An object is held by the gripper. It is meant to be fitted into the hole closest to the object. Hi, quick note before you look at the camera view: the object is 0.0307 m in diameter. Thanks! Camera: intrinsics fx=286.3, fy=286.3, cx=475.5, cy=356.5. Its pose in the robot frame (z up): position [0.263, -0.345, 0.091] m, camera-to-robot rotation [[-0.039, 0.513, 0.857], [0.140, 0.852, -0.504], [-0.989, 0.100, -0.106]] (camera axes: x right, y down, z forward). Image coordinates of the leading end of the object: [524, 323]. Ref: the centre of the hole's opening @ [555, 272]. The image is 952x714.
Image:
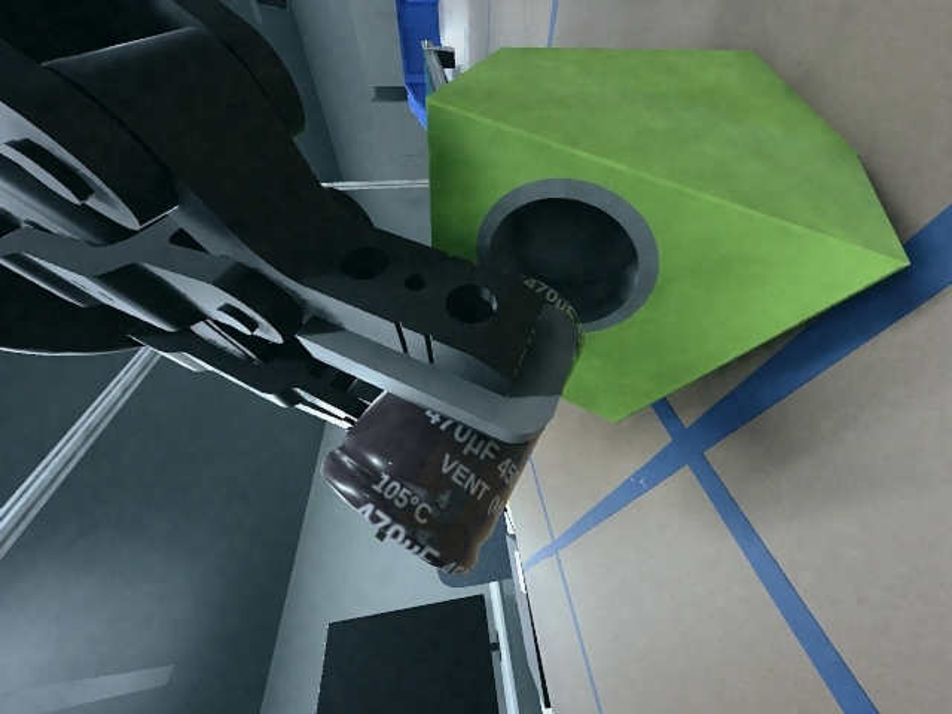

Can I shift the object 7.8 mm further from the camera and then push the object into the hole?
No. That move goes the wrong way. Swing the object's rear end 6.7 degrees to the right, pivoting on its leading end. Shift the object 7.8 mm nearer to the camera. Then slide it straight in.

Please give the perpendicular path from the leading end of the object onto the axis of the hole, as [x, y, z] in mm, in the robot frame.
[-7.6, 1.2, -1.9]

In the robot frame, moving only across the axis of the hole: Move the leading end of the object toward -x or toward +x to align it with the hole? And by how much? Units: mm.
7.6 mm -x

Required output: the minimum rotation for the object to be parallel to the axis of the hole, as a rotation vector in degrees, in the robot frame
[-7, 0, 0]
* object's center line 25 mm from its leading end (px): [471, 402]
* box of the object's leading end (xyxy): [472, 270, 586, 364]
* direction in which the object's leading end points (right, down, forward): [0.53, -0.72, 0.45]
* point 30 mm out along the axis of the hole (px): [510, 369]
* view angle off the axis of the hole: 40.2 degrees
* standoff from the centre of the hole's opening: 11.9 mm
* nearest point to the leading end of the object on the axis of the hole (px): [540, 305]
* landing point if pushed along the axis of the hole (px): [539, 291]
